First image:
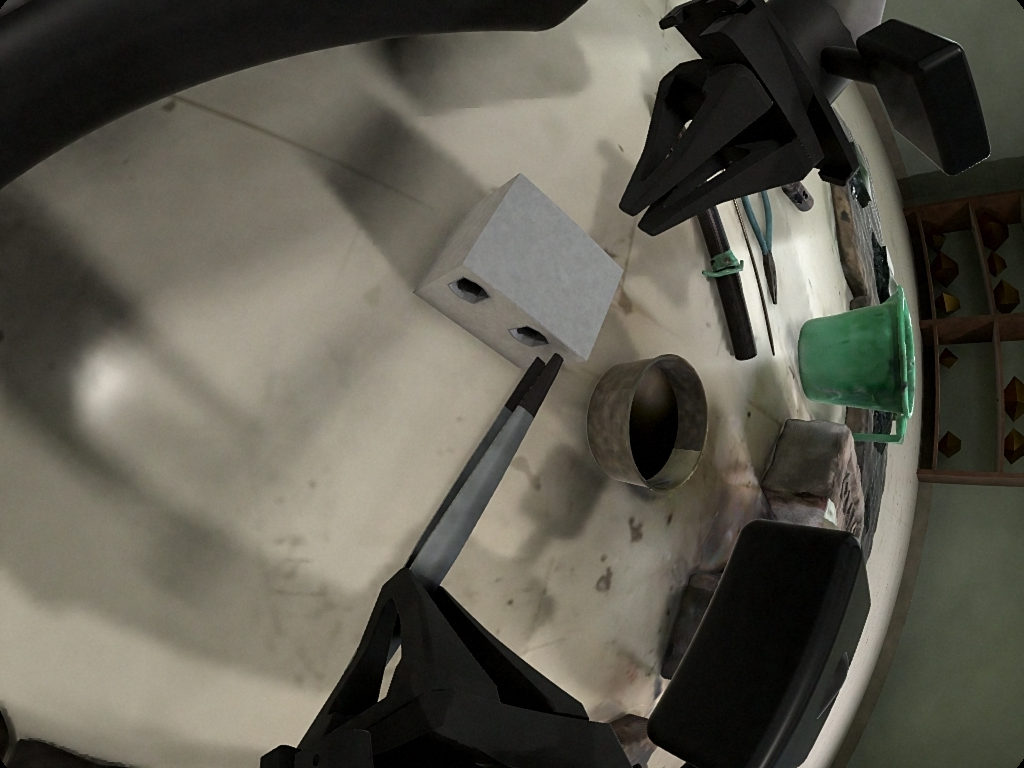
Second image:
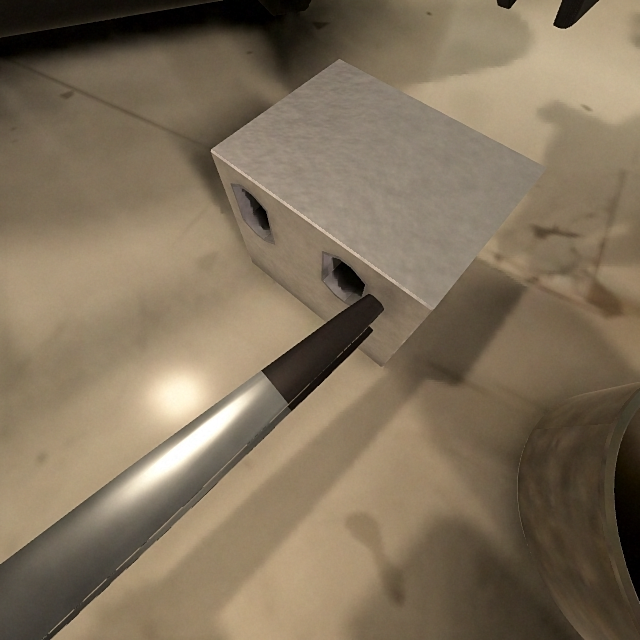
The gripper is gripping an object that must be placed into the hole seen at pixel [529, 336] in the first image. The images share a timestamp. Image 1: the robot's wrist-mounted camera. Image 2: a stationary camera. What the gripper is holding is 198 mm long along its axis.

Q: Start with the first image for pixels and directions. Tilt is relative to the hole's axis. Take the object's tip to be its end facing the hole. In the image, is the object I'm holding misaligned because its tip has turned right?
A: Yes
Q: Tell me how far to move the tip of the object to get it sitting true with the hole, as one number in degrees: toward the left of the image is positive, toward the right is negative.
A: 5°
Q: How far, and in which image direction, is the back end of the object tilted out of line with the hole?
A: 5° to the left
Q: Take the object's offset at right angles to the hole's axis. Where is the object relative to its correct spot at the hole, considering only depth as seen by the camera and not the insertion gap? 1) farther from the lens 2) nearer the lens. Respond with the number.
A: 1
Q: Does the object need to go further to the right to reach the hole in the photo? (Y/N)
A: N
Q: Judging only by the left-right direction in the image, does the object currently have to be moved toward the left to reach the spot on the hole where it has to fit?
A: Yes
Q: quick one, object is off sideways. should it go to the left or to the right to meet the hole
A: to the left
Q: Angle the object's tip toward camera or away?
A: toward
